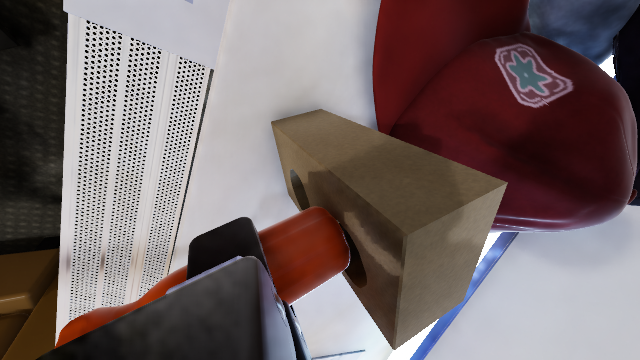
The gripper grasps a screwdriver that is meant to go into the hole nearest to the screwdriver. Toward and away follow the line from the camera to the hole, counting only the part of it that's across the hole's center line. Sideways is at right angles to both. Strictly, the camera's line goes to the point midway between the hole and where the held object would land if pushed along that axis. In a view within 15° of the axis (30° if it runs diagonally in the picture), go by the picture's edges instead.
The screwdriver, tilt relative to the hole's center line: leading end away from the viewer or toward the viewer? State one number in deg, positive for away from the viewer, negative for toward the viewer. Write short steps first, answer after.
If it were straight, the screwdriver would be seen about 73° from end-on
It's seen about 72° from end-on
Its rear end leans 73 - 72 = 1° toward the viewer, so its leading end points away from the viewer
Final answer: +1

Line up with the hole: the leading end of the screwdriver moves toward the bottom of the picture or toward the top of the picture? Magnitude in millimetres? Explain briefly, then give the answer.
Leading end at [335, 233], hole at [344, 252]
Gap along the axis ≈ 0.6 mm
Pushed straight in, it lands at [336, 233]
Its miss has a component of 20.6 px toward the top of the picture
Scale that way ≈ 2.46 px/mm
Offset = 20.6 / 2.46 = 8.4 mm
Final answer: down, 8.4 mm

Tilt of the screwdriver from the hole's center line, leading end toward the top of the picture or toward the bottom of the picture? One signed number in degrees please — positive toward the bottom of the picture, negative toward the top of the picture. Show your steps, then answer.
Leading end at [335, 233]
20 mm back along its center line: [292, 256]
If it were straight, that would be at [291, 254]
The difference has a component of 3.2 px toward the bottom of the picture
At about 2.61 px/mm, that's 3.2 / 2.61 = 1.2 mm
Its rear end leans asin(1.2 / 20) = 3° that way, so its leading end points toward the top of the picture
Final answer: -3

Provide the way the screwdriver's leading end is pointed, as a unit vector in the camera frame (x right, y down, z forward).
[0.86, -0.37, 0.35]
